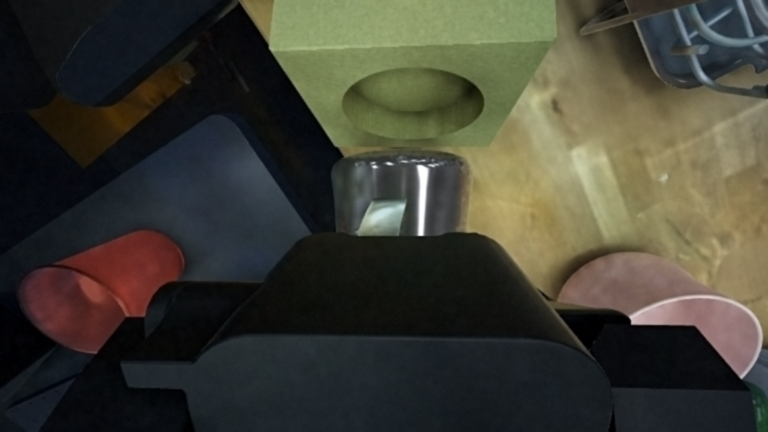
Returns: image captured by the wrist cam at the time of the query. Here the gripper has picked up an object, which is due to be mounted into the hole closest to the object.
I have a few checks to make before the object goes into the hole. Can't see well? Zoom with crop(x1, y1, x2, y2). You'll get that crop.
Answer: crop(260, 0, 540, 280)
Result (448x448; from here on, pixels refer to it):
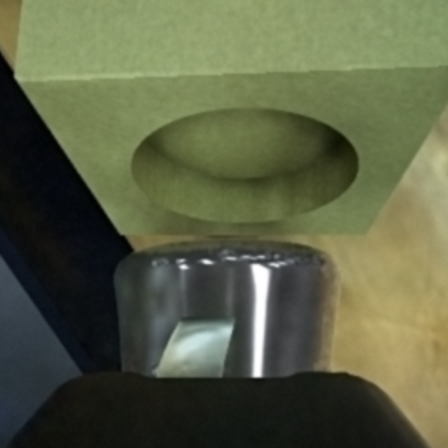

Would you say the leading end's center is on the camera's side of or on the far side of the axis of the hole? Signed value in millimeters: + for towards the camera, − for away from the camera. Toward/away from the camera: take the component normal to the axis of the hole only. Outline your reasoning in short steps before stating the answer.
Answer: Leading end at (226, 257), hole at (242, 178)
Gap along the axis ≈ 31.2 mm
Pushed straight in, it lands at (229, 173)
Its miss has a component of 4.2 px towards the camera
Scale that way ≈ 1.39 px/mm
Offset = 4.2 / 1.39 = 3.0 mm
Answer: 3.0

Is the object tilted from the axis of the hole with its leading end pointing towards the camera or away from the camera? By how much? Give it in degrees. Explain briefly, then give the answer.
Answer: If it were straight, the object would be seen about 71° from end-on
It's seen about 80° from end-on
Its tail end leans 80 - 71 = 9° away from the camera, so its leading end points towards the camera
Answer: 9 degrees towards

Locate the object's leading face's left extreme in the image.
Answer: (127, 258)

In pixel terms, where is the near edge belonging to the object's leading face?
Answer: (226, 235)

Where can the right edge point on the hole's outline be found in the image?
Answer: (355, 178)

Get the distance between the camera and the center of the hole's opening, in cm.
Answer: 18.8 cm

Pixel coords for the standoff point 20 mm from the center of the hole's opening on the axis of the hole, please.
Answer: (241, 230)

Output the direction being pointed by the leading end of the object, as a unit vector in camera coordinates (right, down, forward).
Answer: [0.00, -1.00, 0.00]

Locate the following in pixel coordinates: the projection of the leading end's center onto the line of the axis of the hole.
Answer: (240, 260)

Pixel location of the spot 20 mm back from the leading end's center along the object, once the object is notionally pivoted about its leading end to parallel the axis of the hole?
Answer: (224, 314)
